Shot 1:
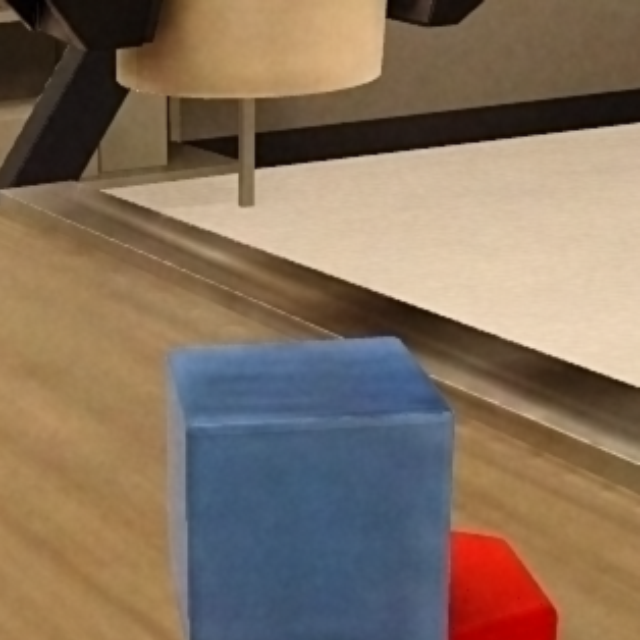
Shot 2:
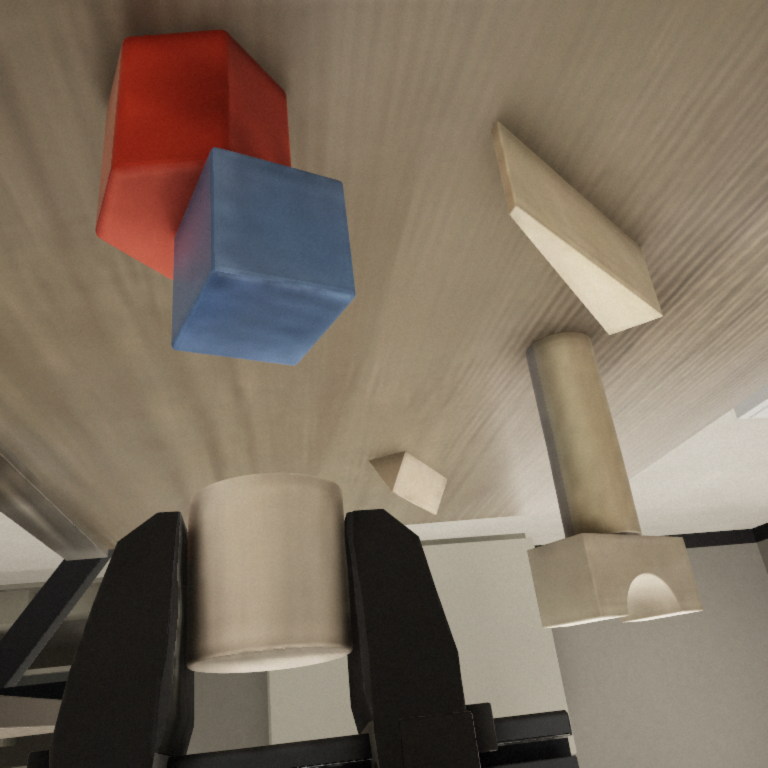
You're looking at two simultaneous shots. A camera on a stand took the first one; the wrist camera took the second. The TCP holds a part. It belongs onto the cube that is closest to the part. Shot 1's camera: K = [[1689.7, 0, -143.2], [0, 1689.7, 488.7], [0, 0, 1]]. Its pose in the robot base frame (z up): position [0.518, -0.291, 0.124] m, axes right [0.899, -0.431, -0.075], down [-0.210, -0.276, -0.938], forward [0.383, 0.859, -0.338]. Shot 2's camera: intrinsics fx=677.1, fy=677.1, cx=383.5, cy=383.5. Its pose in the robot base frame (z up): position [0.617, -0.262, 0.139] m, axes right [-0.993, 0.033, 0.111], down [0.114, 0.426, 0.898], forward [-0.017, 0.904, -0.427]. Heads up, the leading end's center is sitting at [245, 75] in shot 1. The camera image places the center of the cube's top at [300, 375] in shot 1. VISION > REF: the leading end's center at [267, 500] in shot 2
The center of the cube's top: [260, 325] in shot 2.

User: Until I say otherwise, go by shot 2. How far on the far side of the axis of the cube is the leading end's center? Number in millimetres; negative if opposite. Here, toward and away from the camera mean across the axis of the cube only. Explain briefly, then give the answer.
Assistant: Shot 2: leading end at [267, 500], cube at [260, 325]
Shot 1: leading end at [245, 75], cube at [300, 375]
Let g be the gap along the axis, d the offset away from shot 2's camera, and s the offset to the right in shot 2
s ≈ 0.1 mm
In shot 2 it looks 33.9 mm out along the axis: 0.86 g + 0.51 d = 33.9
In shot 1 it looks -6.5 mm across the axis (right is positive): -0.49 d - 0.87 s = -6.5
Solving: g = 31.7 mm, d = 13.1 mm
Final answer: 13.1
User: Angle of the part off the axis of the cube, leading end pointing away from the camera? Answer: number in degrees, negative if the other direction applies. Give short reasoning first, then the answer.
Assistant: If it were straight, the part would be seen about 74° from end-on
It's seen about 71° from end-on
Its rear end leans 74 - 71 = 3° closer to the camera, so its leading end points farther from the camera
Final answer: 3
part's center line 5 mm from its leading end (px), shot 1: [246, 30]
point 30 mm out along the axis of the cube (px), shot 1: [304, 102]
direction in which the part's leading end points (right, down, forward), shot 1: [0.06, 0.92, 0.38]
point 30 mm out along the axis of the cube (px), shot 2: [265, 469]
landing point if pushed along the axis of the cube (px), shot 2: [262, 356]
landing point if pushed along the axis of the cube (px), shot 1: [244, 348]
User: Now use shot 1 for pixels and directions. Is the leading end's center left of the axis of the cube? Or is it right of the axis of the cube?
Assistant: left
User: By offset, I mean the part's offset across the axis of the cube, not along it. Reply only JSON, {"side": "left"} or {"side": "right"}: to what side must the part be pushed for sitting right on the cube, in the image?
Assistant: {"side": "right"}
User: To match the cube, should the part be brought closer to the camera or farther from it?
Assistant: Closer
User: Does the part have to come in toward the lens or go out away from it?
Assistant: in
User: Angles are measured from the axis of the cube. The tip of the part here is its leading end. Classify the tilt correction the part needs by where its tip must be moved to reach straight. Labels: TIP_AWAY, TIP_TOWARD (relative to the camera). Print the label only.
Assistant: TIP_TOWARD
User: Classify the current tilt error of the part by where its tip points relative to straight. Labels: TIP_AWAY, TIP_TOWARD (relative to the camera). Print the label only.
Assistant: TIP_AWAY
